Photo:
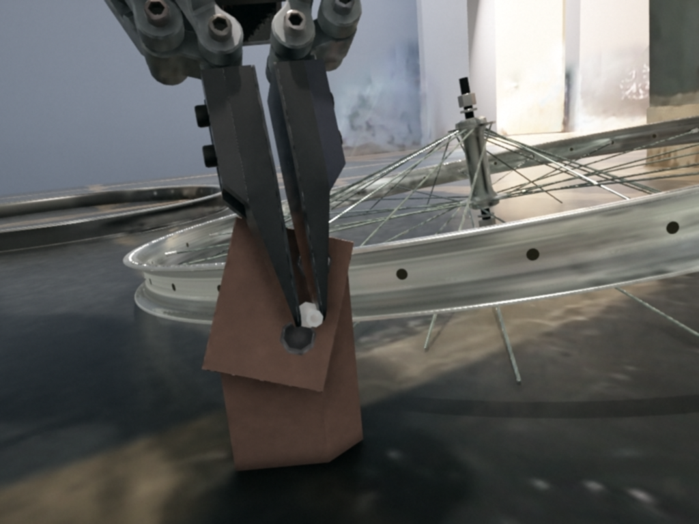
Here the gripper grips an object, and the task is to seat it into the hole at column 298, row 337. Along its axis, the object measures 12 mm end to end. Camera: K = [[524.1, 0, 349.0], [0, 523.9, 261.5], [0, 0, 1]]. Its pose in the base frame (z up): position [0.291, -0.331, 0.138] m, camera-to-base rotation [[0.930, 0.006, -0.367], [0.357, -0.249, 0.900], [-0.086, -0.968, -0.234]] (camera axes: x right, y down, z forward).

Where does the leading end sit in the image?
[306, 314]
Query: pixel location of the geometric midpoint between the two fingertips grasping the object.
[310, 331]
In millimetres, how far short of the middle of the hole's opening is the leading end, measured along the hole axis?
Unclear from nearly end-on: roughly 17 to 33 mm. A look from the side would settle it.
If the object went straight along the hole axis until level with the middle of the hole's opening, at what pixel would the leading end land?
[306, 310]
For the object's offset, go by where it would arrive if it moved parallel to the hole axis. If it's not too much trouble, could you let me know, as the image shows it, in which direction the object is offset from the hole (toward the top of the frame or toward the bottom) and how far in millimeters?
Toward the top of the frame, 8 mm
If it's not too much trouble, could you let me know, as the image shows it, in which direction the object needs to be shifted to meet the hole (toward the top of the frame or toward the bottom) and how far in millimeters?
Toward the bottom of the frame, 8 mm
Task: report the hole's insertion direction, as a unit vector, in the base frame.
[-0.45, 0.85, -0.27]
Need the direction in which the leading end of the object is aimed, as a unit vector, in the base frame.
[-0.56, 0.79, -0.23]
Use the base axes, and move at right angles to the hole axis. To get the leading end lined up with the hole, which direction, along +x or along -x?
-x
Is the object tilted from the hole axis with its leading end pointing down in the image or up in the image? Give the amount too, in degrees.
Up, 1 deg
